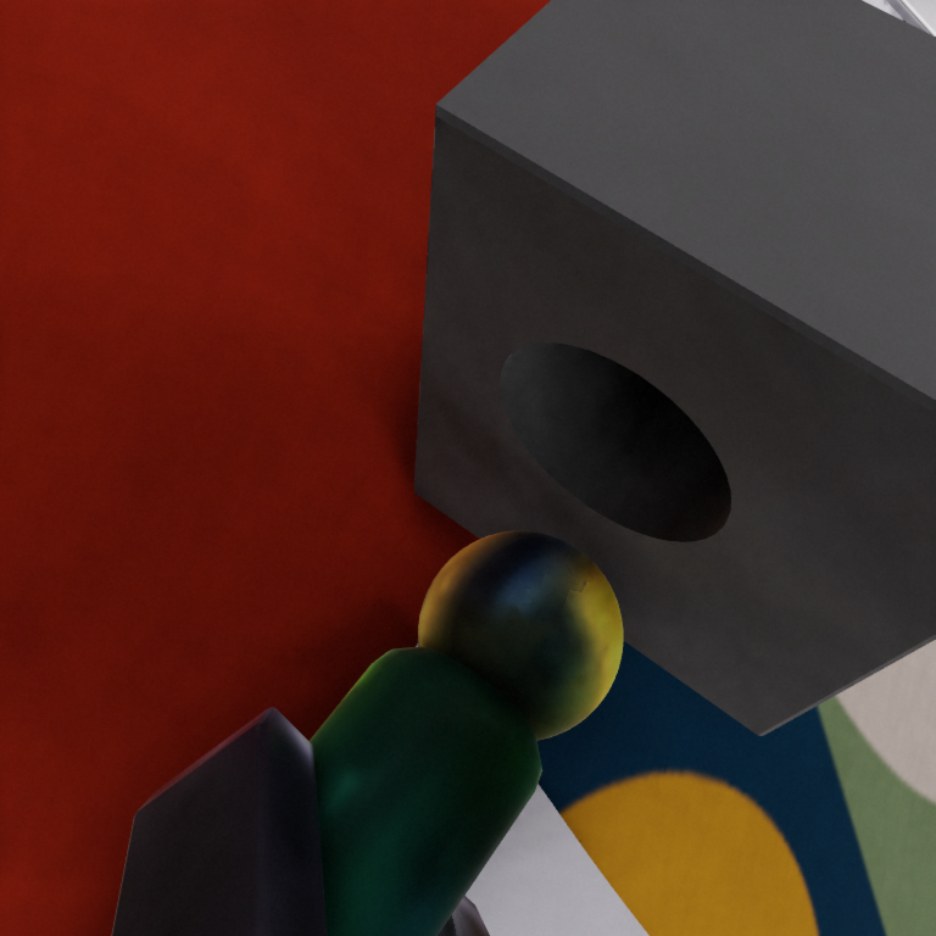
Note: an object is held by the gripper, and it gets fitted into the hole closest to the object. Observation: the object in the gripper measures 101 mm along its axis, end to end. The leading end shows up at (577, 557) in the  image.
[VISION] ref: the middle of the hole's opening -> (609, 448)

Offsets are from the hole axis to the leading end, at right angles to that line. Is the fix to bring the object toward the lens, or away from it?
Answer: Toward the lens, 18.3 mm.
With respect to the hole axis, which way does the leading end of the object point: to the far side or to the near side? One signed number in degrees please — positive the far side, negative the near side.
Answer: -1
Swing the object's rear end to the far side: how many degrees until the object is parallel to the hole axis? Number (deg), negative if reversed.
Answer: -1
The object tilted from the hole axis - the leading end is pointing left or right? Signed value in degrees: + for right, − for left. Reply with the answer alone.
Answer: 0
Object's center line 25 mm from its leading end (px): (463, 711)
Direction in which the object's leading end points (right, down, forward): [0.59, -0.70, 0.39]
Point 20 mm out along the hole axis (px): (511, 576)
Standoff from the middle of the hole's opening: 5.5 mm
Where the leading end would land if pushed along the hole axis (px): (599, 527)
